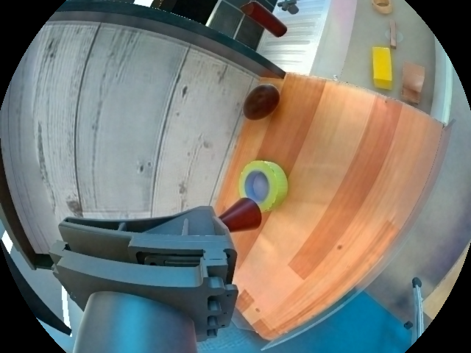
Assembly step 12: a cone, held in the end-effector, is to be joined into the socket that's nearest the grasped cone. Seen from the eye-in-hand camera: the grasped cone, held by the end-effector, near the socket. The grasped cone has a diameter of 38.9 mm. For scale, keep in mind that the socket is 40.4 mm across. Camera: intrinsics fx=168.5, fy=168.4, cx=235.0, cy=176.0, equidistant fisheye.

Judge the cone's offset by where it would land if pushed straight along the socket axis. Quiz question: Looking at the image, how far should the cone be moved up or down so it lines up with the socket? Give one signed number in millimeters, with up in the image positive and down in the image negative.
+30.9 mm
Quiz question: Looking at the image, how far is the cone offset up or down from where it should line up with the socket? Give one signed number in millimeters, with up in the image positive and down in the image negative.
-30.9 mm
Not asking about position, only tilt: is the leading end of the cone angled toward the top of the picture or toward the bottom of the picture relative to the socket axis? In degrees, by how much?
8.5° up
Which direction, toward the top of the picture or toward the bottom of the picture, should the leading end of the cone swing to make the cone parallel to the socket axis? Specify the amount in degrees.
8.5° down
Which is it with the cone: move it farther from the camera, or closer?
Move it farther from the camera, 3.9 mm.
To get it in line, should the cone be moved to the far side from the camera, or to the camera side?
To the far side from the camera, 3.9 mm.
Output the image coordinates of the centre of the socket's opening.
[255, 186]
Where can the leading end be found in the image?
[248, 214]
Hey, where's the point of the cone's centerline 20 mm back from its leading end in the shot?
[235, 219]
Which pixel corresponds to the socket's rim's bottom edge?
[257, 203]
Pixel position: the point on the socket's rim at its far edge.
[244, 188]
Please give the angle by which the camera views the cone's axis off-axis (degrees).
44.4
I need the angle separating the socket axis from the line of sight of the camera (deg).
42.4
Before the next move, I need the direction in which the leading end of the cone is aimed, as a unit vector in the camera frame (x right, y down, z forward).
[0.69, -0.12, 0.71]
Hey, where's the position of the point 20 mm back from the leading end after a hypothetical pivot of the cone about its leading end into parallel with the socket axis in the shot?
[234, 216]
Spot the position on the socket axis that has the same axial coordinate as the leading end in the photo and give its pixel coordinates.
[242, 187]
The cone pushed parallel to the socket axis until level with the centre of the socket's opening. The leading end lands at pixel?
[261, 211]
